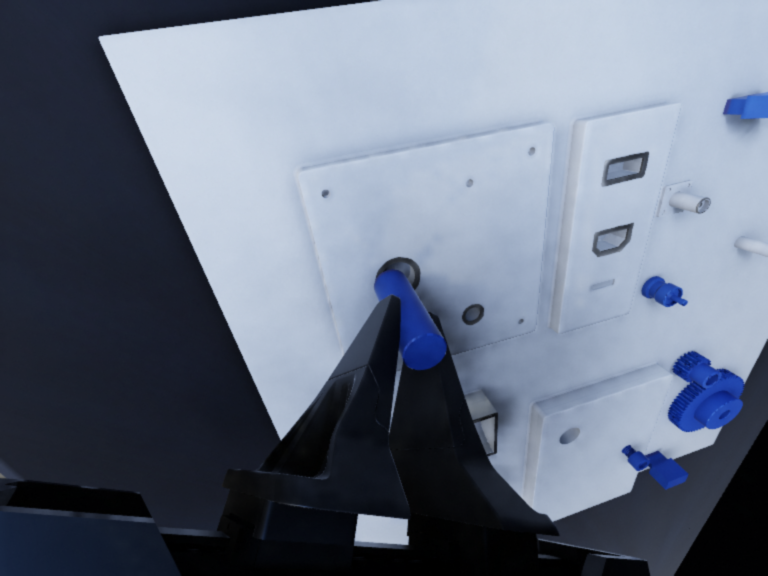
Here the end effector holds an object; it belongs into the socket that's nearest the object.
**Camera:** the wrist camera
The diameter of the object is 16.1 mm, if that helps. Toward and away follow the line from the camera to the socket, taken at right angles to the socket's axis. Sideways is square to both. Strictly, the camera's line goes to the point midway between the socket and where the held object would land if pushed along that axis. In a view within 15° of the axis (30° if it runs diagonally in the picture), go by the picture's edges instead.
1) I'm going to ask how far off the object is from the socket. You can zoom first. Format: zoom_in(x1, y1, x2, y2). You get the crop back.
zoom_in(300, 230, 450, 380)
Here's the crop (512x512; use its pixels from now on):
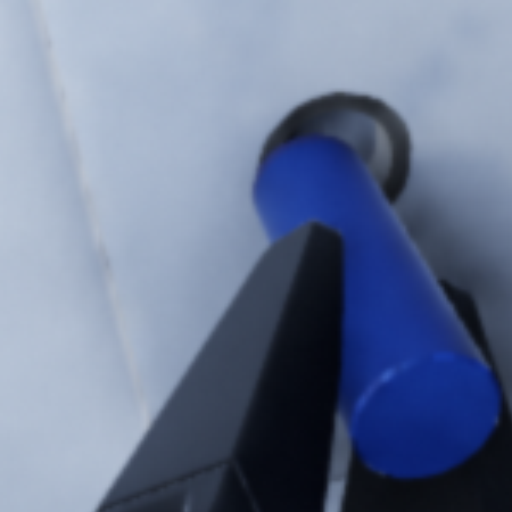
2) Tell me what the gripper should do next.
Tilt the object's tail end 2° to the right, pivoting on its leading end. Move the object 4.3 mm to the right. Then slide it straight in.
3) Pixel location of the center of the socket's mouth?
(334, 167)
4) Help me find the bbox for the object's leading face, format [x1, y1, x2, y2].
[251, 133, 366, 236]
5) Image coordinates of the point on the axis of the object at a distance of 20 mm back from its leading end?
(348, 264)
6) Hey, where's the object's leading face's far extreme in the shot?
(335, 227)
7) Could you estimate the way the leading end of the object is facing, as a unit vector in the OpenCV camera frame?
[-0.22, -0.49, 0.85]
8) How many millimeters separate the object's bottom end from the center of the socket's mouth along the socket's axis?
1.4 mm
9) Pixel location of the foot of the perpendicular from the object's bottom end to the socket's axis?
(337, 172)
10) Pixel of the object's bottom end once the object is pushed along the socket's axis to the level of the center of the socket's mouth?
(306, 181)
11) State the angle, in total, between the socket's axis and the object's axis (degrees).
2
